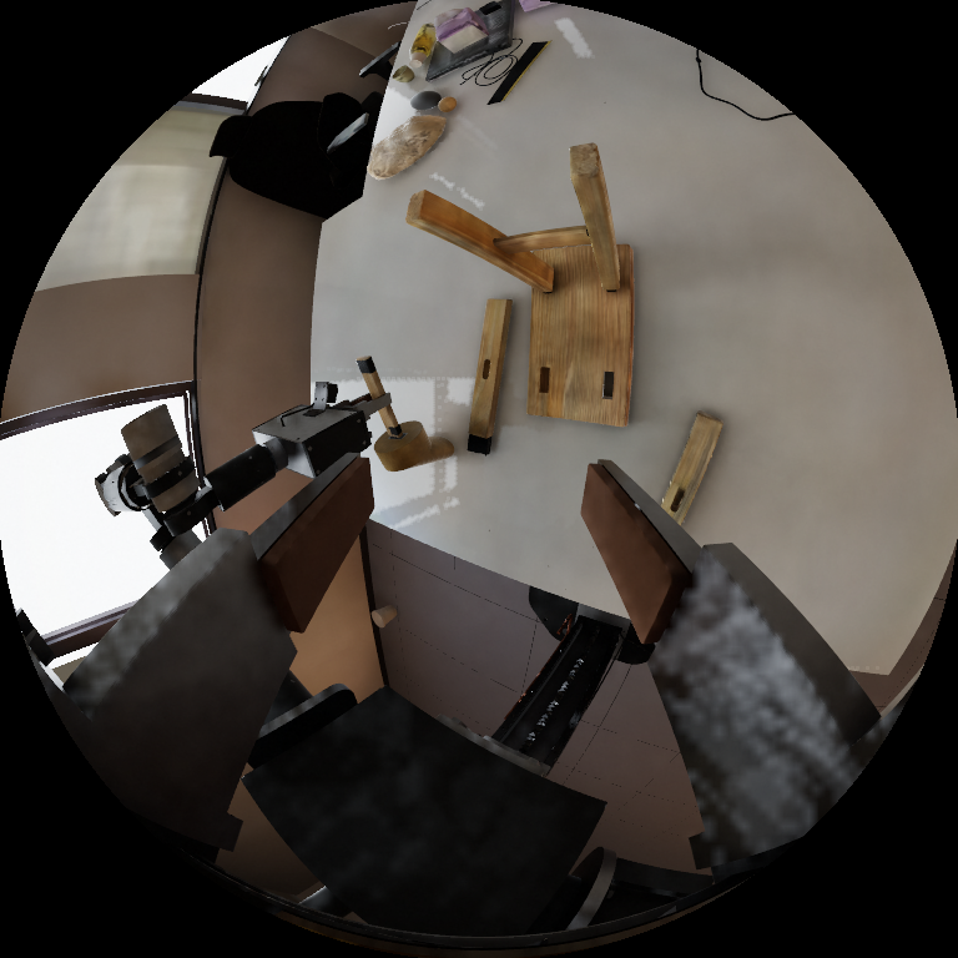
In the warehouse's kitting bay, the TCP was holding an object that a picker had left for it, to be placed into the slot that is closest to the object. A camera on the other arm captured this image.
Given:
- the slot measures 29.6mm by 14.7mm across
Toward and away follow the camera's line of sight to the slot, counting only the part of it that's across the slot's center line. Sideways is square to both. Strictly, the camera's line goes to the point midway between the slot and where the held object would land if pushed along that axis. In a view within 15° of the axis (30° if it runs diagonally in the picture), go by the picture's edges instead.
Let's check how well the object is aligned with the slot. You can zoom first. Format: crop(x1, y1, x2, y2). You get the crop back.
crop(320, 360, 450, 490)
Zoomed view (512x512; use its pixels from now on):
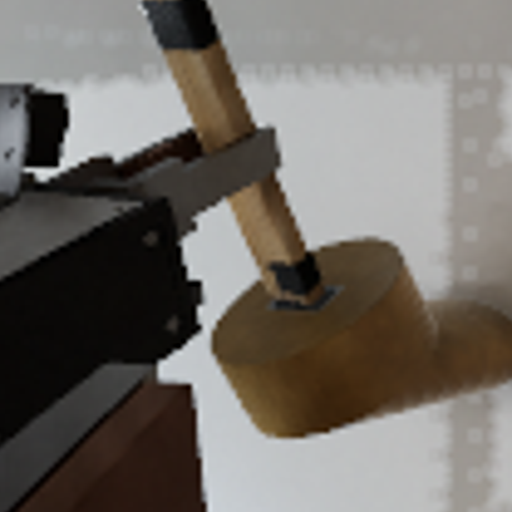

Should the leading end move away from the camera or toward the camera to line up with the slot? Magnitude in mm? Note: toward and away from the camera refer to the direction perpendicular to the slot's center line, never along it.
Unclear from this view: probably between 8.0 mm toward and 12.0 mm away. A closer look or another angle would help.

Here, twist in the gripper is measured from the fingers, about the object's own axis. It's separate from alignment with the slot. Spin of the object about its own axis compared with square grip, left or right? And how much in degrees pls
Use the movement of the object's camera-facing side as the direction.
Unclear from this view: probably between 30° left and 5° right. I'd look again from closer, or from another side.

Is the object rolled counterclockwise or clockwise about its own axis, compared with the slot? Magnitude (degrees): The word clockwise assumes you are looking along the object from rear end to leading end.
Can't tell exactly from this view: somewhere between 19° clockwise and 16° counterclockwise. A closer look or another angle would help.

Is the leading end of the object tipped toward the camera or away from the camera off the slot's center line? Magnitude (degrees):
8° away

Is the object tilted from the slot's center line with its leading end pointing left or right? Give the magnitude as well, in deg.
3° left

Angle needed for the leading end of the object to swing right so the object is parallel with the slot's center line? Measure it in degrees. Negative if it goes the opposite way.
3

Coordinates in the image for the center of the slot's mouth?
(303, 298)

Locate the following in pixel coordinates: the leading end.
(297, 294)

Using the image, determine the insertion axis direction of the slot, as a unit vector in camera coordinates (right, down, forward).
[0.31, 0.74, 0.60]

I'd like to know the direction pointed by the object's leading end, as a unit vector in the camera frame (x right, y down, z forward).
[0.20, 0.70, 0.69]

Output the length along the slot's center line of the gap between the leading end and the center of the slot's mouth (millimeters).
3.1

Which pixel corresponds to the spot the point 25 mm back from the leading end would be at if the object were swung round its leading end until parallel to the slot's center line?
(270, 242)

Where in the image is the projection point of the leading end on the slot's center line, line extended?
(300, 291)
